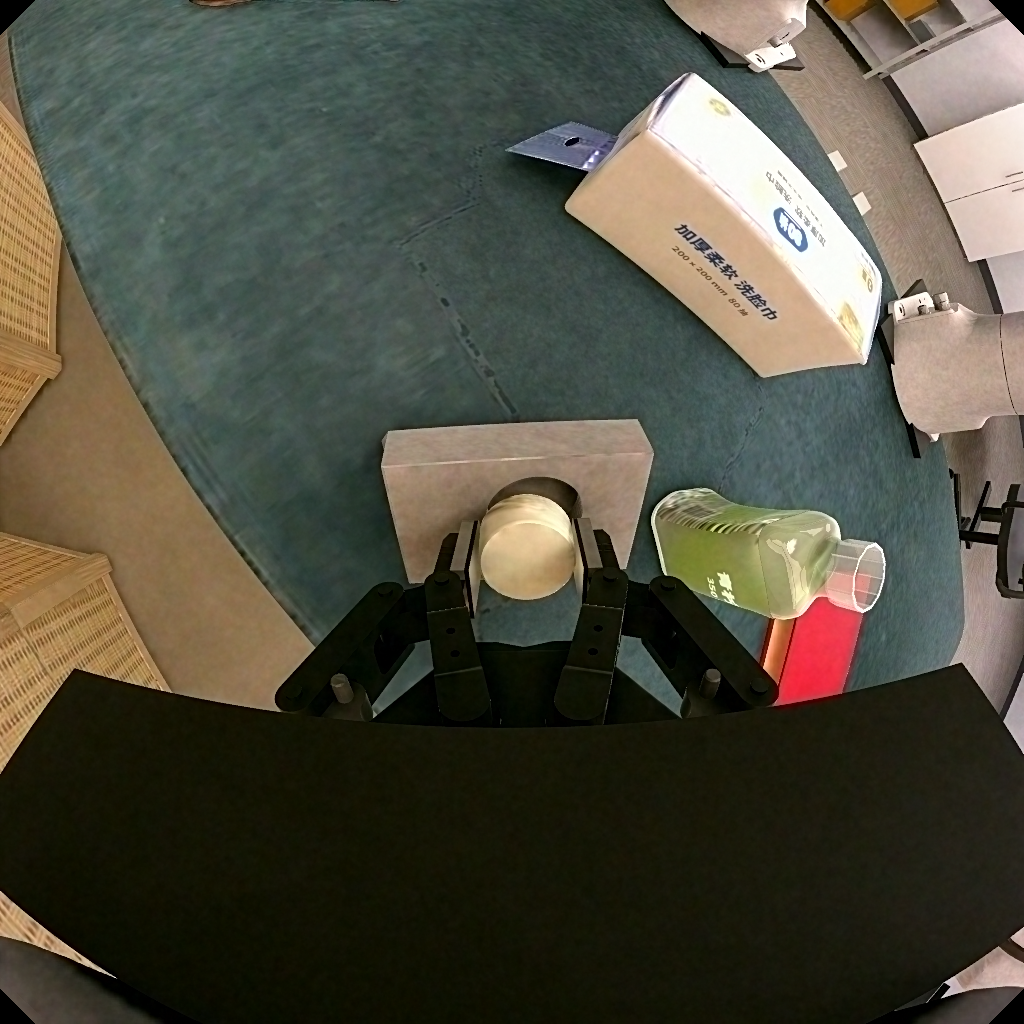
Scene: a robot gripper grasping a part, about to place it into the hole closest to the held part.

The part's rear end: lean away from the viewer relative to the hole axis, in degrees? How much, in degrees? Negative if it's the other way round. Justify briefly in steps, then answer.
Leading end at (525, 535)
20 mm back along its center line: (527, 563)
If it were straight, that would be at (531, 573)
The difference has a component of 8.6 px toward the viewer
At about 1.65 px/mm, that's 8.6 / 1.65 = 5.2 mm
Its rear end leans asin(5.2 / 20) = 15° that way, so its leading end points away from the viewer
=> -15
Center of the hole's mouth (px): (535, 514)
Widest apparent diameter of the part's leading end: 93 px
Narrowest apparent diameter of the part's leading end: 78 px
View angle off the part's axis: 32°
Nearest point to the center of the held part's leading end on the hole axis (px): (538, 534)
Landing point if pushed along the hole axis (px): (523, 515)
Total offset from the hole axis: 5.2 mm
